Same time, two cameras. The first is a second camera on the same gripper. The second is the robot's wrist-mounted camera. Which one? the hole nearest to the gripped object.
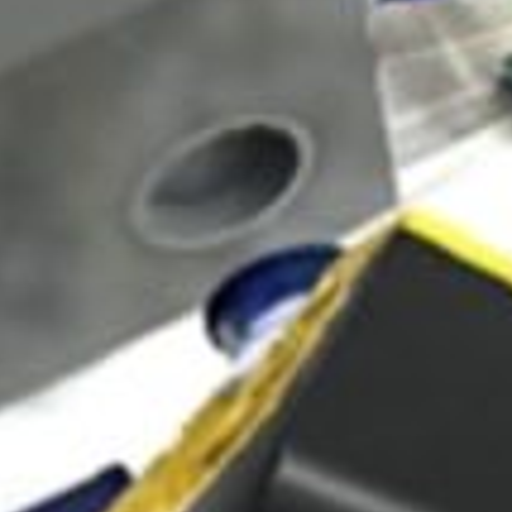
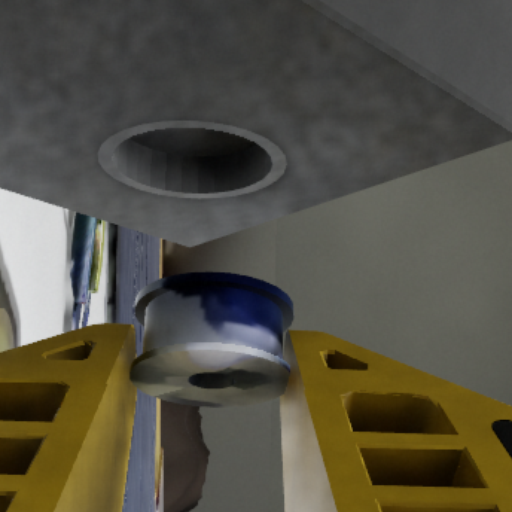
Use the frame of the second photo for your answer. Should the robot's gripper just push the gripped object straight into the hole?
Not yet. Swing the gripped object's back end 10° away from the camera, pivoting on its leading end. Shift the gripped object 4 mm left and 5 mm away from the camera. Then push it straight in.
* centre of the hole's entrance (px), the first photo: [224, 185]
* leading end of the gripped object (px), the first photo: [288, 301]
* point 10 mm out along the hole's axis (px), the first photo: [254, 240]
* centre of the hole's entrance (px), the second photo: [192, 163]
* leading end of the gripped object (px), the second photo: [214, 307]
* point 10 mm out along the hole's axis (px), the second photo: [191, 226]
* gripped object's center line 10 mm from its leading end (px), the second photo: [212, 375]
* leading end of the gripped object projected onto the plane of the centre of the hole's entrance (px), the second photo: [218, 150]
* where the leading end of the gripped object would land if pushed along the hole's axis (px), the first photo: [212, 164]
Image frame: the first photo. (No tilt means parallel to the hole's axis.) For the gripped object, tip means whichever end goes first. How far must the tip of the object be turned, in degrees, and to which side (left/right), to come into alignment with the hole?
7 degrees, left
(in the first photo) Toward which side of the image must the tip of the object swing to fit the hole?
Left
